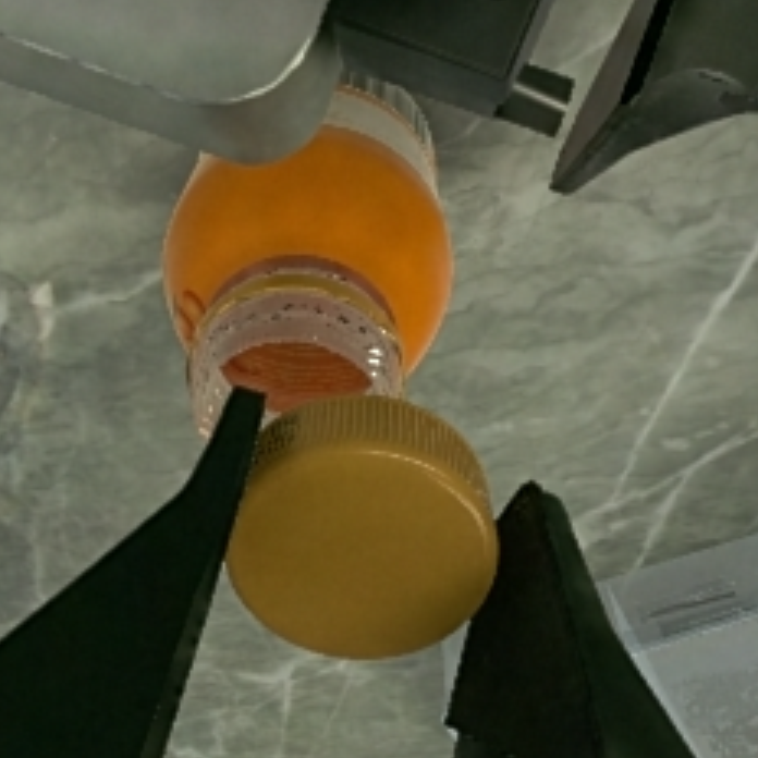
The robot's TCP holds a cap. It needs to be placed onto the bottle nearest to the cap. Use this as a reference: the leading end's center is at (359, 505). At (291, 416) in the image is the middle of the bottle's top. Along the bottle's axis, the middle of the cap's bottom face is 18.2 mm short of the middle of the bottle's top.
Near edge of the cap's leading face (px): (367, 393)
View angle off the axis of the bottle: 39.0 degrees
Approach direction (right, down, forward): [0.05, -0.50, 0.86]
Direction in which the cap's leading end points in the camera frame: [0.07, -0.40, 0.91]
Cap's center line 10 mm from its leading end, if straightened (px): (359, 554)
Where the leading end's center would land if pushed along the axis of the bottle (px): (359, 430)
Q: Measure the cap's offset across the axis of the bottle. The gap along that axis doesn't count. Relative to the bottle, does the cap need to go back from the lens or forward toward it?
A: Forward toward the lens, 2.1 mm.
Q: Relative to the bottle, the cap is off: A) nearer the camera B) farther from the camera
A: B
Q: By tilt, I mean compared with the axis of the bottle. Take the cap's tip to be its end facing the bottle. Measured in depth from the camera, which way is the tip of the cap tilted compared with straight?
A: Away from the camera
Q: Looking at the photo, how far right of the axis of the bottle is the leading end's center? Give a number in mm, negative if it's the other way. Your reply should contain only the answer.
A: 11.9
